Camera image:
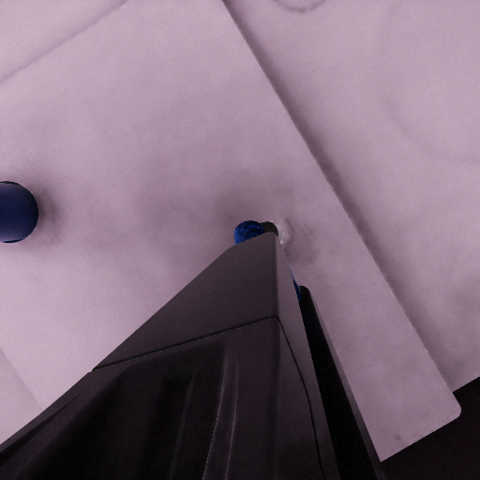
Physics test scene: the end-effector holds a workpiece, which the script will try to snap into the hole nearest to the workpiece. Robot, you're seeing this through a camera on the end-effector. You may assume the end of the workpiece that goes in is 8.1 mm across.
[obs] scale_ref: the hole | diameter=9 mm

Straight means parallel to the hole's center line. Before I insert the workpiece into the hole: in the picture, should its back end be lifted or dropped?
Lifted
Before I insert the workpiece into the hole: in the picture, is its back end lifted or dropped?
Dropped
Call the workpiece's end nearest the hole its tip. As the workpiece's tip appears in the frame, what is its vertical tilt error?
Tip tilted up
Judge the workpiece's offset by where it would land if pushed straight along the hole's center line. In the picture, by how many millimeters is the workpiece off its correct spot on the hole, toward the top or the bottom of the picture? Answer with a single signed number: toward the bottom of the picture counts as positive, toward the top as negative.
-1.6 mm
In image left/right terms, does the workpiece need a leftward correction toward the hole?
No
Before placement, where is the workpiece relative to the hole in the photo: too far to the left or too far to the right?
It's too far to the left.
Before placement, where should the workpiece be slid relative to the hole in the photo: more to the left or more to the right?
It should be slid more to the right.
